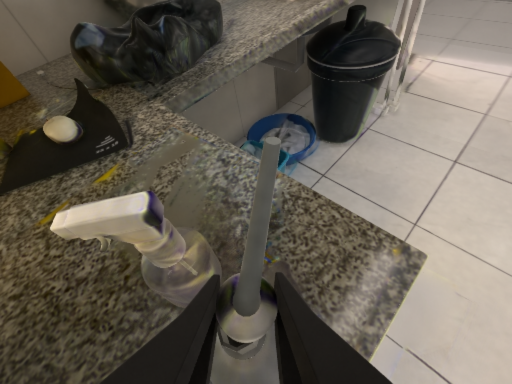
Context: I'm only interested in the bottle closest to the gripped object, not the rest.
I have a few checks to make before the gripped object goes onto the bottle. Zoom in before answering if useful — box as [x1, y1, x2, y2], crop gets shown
[170, 230, 320, 380]
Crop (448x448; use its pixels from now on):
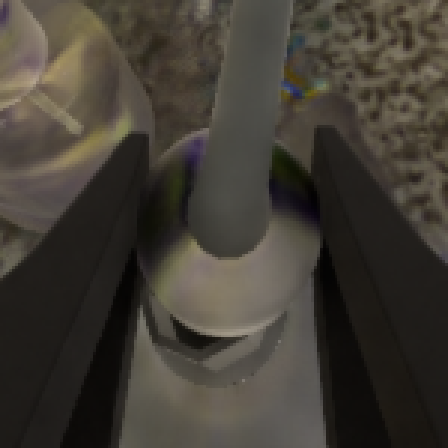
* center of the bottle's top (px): (199, 285)
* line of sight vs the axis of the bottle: 14.5°
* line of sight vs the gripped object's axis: 8.0°

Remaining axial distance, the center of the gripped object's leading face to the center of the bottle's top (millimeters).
Unclear from nearly end-on: about 1 to 15 mm. A side view would help.
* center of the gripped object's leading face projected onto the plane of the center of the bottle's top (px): (232, 248)
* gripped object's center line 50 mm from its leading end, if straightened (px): (151, 125)

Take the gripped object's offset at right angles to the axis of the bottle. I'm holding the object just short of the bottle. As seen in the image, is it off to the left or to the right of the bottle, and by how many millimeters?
To the right, 5 mm

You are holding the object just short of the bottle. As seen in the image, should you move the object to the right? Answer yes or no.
No

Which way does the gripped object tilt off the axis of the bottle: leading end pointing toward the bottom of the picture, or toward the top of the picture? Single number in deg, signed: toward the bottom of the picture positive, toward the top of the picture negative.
-4.2

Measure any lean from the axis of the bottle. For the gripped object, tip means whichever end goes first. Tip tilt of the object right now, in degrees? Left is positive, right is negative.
+9.3°

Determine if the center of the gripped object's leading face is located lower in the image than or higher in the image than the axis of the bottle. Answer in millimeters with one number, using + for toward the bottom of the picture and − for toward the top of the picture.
-5
